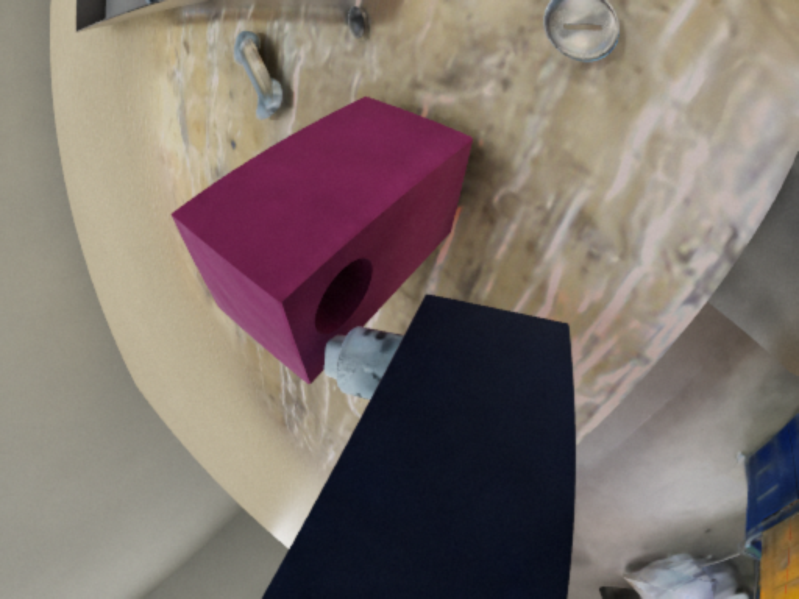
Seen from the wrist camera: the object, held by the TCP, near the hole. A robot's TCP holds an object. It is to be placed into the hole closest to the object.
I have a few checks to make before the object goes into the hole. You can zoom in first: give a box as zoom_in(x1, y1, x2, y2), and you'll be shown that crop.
zoom_in(150, 240, 420, 510)
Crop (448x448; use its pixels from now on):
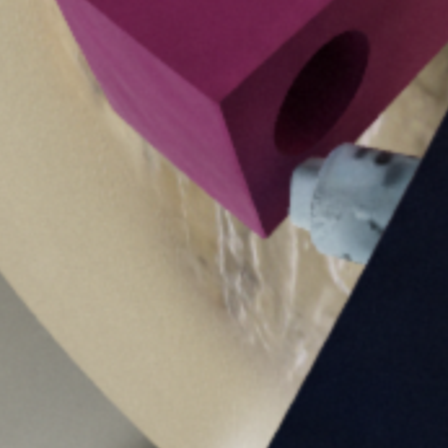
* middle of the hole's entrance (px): (324, 94)
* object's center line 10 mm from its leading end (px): (375, 207)
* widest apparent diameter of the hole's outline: 147 px
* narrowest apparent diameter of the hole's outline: 59 px
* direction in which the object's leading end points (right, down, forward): [-0.96, -0.18, 0.23]
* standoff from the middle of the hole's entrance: 3 mm
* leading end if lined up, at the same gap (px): (340, 105)
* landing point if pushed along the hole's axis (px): (284, 177)
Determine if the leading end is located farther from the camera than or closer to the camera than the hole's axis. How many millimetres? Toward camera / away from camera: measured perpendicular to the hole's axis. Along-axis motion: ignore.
5 mm farther
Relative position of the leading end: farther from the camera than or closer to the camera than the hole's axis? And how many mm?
5 mm farther
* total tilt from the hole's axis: 21°
